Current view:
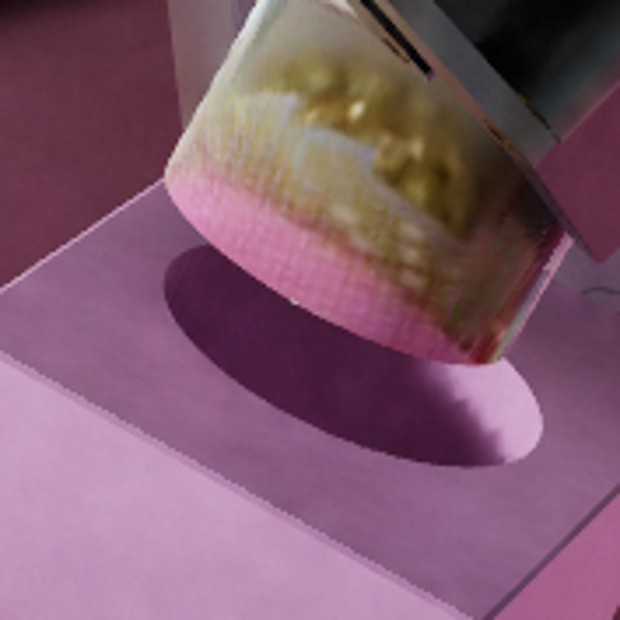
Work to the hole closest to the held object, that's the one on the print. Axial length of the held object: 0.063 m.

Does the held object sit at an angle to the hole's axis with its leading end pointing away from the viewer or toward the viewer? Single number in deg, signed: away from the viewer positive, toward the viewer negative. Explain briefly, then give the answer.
If it were straight, the held object would be seen about 69° from end-on
It's seen about 74° from end-on
Its tail end leans 74 - 69 = 5° away from the viewer, so its leading end points toward the viewer
Final answer: -5

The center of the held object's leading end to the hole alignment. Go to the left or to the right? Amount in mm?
right, 7.1 mm

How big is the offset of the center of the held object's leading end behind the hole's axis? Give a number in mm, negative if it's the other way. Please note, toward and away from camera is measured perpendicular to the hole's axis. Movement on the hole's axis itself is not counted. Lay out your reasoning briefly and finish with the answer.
Leading end at (334, 264), hole at (353, 352)
Gap along the axis ≈ 7.5 mm
Pushed straight in, it lands at (311, 312)
Its miss has a component of 18.3 px away from the viewer
Scale that way ≈ 2.83 px/mm
Offset = 18.3 / 2.83 = 6.5 mm
Final answer: 6.5

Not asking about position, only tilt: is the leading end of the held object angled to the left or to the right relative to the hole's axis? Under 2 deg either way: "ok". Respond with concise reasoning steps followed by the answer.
Leading end at (334, 264)
20 mm back along its center line: (408, 134)
If it were straight, that would be at (397, 132)
The difference has a component of 10.7 px to the right
At about 7.77 px/mm, that's 10.7 / 7.77 = 1.4 mm
Its tail end leans asin(1.4 / 20) = 4° that way, so its leading end points to the left
Final answer: left
